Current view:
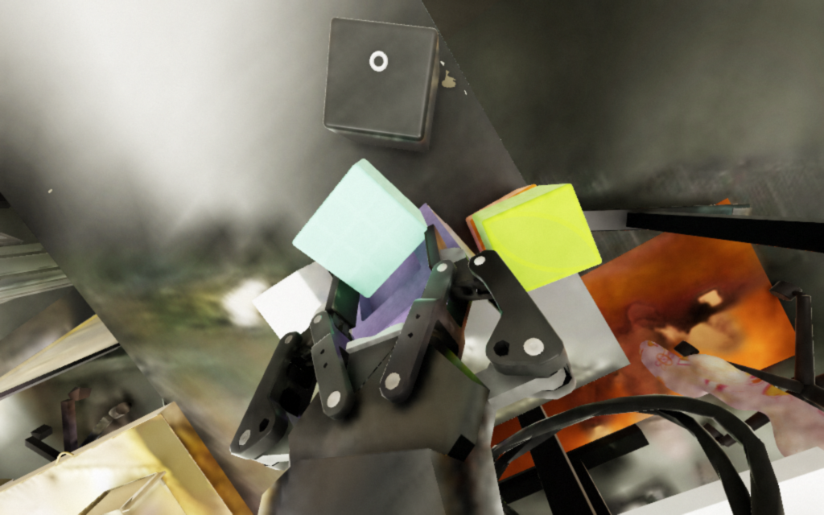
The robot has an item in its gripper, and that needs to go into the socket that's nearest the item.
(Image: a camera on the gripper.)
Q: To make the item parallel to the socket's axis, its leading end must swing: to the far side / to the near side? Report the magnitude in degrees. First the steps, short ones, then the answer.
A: If it were straight, the item would be seen about 62° from end-on
It's seen about 75° from end-on
Its back end leans 75 - 62 = 13° to the far side, so its leading end points to the near side
=> 13° to the far side

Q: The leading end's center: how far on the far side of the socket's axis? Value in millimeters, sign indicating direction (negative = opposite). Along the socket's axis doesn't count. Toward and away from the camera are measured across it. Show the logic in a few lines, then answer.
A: Leading end at [397, 252], socket at [385, 274]
Gap along the axis ≈ 15.2 mm
Pushed straight in, it lands at [411, 263]
Its miss has a component of 14.4 px to the near side
Scale that way ≈ 0.65 px/mm
Offset = 14.4 / 0.65 = 22.2 mm
=> -22.2

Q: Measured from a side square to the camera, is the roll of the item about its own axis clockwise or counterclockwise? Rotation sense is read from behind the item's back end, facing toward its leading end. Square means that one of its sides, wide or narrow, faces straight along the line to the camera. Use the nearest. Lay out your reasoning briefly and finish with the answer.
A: Across its leading end, its midline runs from [370, 281] to [426, 221]
Square to the camera, that would run from [370, 285] to [423, 219]
So it's rolled about 15° clockwise
=> clockwise

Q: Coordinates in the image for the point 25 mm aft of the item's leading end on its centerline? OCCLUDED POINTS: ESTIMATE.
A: [369, 229]

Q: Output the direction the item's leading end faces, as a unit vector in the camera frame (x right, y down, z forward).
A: [0.74, 0.60, 0.31]

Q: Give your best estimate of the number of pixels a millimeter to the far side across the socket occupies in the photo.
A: 0.6

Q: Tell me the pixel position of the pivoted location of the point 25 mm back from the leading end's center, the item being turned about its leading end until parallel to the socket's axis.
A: [371, 231]
